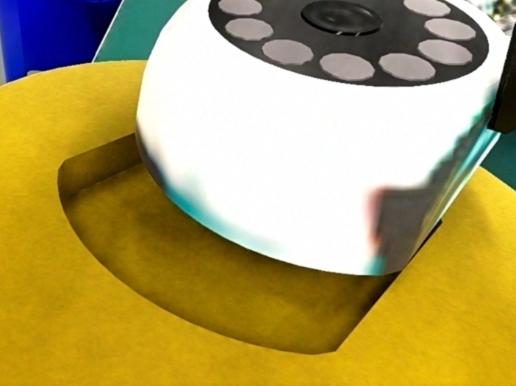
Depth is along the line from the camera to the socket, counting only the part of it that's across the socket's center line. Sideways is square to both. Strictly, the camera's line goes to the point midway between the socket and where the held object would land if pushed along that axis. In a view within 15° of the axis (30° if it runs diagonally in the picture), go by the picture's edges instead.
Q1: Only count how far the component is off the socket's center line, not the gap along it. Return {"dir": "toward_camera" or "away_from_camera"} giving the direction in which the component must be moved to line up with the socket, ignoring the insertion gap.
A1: {"dir": "toward_camera"}

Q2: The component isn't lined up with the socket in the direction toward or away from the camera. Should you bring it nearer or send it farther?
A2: Nearer

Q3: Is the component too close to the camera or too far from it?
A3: Too far

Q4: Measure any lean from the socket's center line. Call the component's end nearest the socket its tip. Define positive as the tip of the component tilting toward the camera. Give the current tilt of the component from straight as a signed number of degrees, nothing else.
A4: -10

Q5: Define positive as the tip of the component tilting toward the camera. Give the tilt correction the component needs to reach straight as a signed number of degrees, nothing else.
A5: 10

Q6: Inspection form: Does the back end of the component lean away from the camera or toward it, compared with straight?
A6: The back end leans 10° toward the camera.

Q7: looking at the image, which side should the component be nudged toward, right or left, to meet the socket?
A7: left

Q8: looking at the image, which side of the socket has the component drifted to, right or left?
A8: right

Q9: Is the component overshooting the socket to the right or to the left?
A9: right

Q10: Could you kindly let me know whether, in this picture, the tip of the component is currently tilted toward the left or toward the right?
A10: The tip is tilted toward the right.
